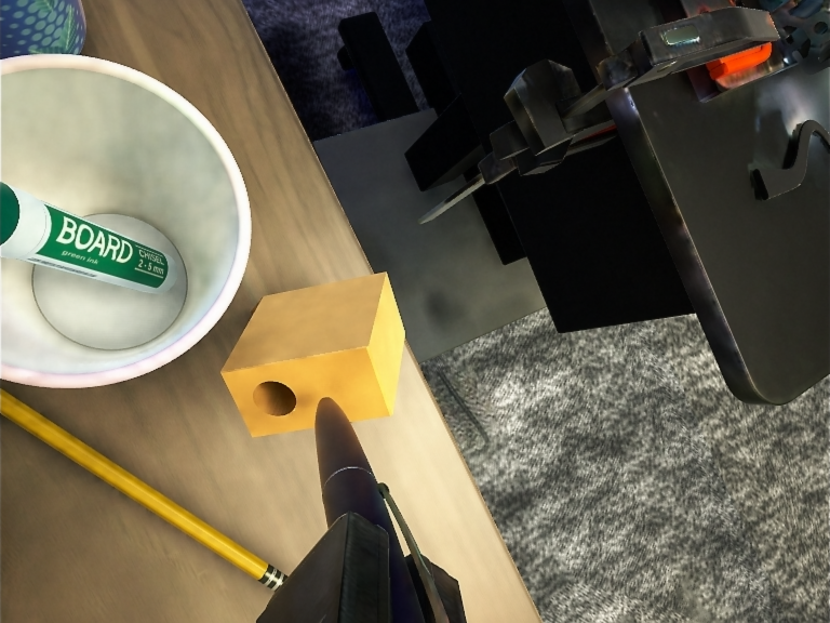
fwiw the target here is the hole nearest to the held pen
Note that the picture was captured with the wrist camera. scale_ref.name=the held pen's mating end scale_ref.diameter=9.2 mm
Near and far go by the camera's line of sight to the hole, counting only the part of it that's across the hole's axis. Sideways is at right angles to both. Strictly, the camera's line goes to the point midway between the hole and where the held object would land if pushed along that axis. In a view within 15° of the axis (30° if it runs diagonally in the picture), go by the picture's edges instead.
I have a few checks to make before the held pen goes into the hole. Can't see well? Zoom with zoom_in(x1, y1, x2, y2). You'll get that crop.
zoom_in(180, 270, 460, 550)
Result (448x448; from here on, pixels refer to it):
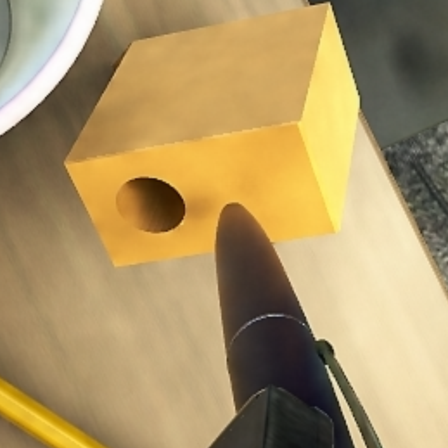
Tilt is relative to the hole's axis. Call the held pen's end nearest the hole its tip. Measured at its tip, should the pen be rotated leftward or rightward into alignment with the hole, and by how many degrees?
Rightward, 6°
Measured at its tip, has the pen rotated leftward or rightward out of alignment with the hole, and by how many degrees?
Leftward, 6°
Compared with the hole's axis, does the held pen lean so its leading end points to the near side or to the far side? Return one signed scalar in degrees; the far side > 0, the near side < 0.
29
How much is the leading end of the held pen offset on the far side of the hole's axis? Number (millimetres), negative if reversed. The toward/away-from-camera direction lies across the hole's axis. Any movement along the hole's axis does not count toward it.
-10
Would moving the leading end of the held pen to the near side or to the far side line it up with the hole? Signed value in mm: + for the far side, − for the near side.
10
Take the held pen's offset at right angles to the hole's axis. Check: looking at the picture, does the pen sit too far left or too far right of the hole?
Too far right
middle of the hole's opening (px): (150, 205)
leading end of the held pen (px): (233, 216)
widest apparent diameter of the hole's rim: 71 px
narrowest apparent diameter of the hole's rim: 54 px
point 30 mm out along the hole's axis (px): (104, 316)
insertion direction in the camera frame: [0.07, -0.51, 0.86]
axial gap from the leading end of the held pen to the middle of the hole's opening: 7 mm
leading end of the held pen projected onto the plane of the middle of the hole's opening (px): (241, 191)
